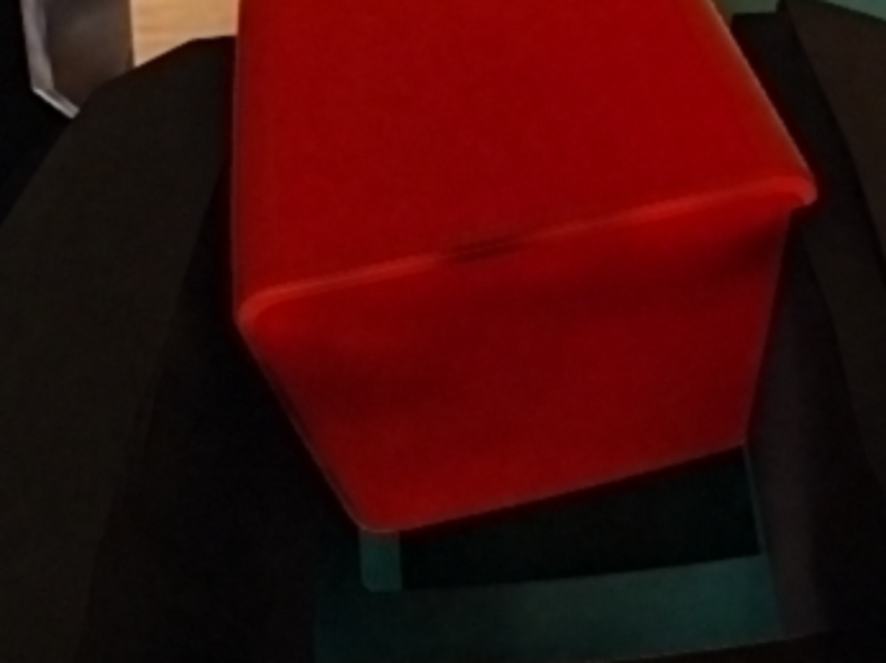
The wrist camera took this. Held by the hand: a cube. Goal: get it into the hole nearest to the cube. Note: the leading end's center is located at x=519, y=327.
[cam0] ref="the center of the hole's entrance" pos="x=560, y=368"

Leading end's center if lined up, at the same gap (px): x=558, y=345
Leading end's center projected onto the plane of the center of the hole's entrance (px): x=523, y=351

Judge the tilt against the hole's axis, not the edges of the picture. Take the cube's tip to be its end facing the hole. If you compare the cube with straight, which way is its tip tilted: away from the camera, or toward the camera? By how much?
Toward the camera, 11.6 degrees

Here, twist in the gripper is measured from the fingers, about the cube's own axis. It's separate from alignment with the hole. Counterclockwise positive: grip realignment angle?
-10.0°

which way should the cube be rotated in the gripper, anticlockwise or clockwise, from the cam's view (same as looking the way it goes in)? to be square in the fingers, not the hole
clockwise

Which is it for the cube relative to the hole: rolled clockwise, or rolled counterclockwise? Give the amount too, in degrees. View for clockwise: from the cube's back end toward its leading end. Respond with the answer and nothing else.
9.5° counterclockwise

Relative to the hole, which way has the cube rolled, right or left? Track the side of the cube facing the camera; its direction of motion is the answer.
Right
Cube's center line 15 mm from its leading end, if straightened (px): x=504, y=237
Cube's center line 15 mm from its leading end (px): x=499, y=199
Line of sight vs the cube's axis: 34.4°

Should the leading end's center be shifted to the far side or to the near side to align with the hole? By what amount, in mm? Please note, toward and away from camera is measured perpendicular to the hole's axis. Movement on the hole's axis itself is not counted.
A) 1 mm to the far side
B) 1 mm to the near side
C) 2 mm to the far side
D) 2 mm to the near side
D
